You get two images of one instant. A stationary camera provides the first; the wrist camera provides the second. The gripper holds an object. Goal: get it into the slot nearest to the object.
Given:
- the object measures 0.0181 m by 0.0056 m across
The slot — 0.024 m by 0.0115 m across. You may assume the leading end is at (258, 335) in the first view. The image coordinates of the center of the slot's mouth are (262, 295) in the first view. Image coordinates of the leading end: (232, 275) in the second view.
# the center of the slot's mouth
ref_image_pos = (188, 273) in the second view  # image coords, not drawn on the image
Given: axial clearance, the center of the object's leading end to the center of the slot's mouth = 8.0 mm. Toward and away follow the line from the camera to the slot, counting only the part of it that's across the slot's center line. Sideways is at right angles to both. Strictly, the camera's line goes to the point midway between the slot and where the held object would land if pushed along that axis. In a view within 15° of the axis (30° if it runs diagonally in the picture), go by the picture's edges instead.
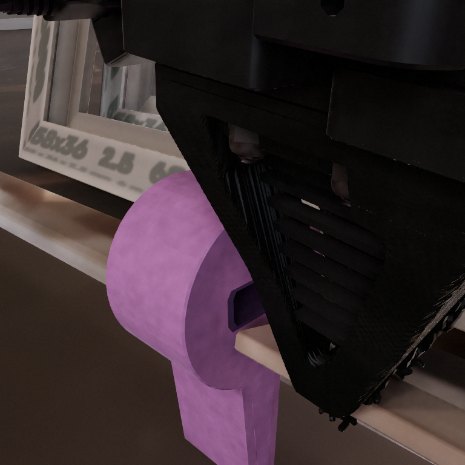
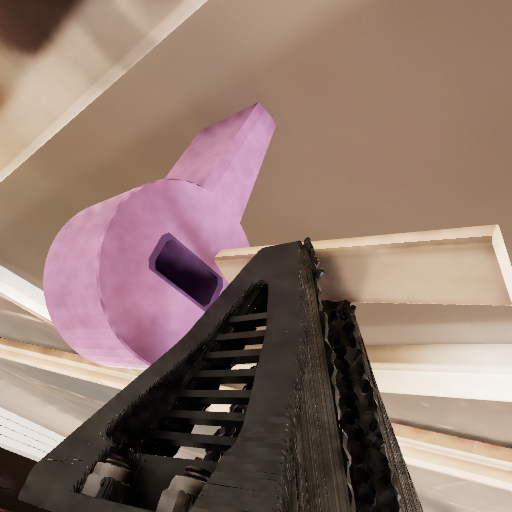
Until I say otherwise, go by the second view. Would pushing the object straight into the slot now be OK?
No. Swing the object's back end 3.8° up in the image, pivoting on its leading end. Turn it 15.2° counterclockwise, as seen from its back end. Move the object 2.5 mm up in the image and 11.2 mm toward the camera. Then guide it straight in.
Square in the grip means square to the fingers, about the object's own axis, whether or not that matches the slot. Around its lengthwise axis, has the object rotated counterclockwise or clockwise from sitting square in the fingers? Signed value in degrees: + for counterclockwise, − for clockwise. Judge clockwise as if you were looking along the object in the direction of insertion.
-15.9
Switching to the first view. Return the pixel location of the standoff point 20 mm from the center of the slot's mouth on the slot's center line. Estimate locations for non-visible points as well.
(316, 320)
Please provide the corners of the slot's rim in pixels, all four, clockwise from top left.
(233, 293), (288, 264), (288, 296), (234, 328)
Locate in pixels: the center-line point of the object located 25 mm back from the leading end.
(330, 372)
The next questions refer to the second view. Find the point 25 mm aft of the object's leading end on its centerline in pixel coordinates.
(292, 273)
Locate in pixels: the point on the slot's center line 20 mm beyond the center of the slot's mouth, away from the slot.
(230, 267)
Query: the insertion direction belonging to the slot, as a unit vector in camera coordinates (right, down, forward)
[-0.71, 0.12, 0.69]
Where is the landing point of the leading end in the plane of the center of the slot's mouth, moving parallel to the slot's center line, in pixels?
(216, 277)
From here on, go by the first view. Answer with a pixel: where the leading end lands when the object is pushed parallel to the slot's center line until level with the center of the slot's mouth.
(238, 324)
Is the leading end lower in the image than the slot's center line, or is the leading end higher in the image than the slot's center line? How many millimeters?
Lower, 10.8 mm
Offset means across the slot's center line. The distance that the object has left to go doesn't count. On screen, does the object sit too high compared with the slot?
No
